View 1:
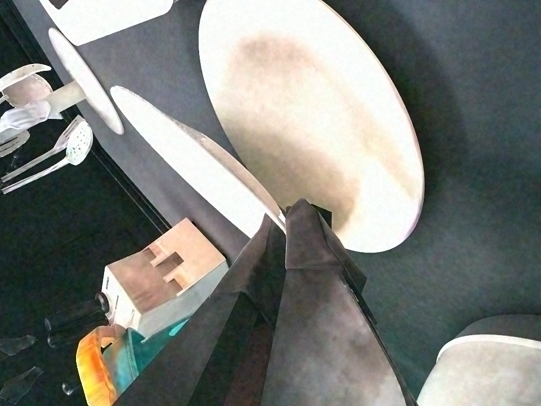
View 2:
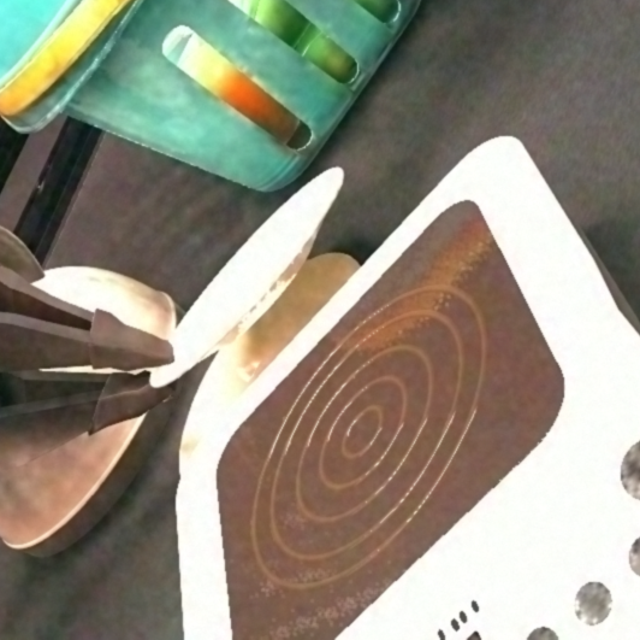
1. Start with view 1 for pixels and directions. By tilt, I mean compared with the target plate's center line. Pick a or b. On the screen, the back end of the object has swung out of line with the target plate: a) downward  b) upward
a

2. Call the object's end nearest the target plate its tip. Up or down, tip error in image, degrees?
Up 11°

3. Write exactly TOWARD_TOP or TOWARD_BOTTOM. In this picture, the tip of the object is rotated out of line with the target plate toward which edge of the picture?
TOWARD_TOP

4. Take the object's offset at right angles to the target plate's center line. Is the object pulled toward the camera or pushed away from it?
pushed

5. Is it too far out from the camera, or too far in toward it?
Too far out from the camera, 22 mm.

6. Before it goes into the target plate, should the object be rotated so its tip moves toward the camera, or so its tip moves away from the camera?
It should be rotated so its tip moves away from the camera.

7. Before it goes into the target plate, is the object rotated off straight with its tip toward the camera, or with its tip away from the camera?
It's rotated with its tip toward the camera.
